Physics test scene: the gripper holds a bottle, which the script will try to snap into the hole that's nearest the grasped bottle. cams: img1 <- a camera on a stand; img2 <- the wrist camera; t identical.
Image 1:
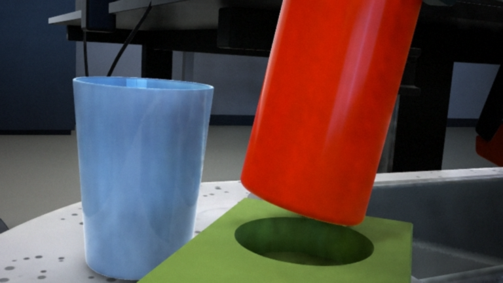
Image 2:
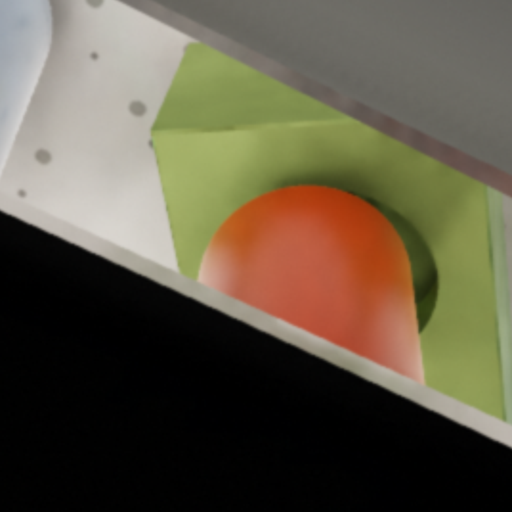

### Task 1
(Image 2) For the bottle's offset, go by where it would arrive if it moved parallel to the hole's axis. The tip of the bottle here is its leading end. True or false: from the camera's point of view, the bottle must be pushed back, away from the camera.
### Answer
True
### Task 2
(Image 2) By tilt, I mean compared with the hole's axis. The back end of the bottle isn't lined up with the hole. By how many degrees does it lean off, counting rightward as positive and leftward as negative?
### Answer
+8.7°
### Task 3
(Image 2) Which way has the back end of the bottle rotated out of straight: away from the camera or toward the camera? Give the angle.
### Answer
Toward the camera, 11.6°
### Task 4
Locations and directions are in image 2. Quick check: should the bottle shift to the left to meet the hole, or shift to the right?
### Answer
It should shift to the right.
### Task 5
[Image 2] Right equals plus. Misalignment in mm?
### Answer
-4 mm
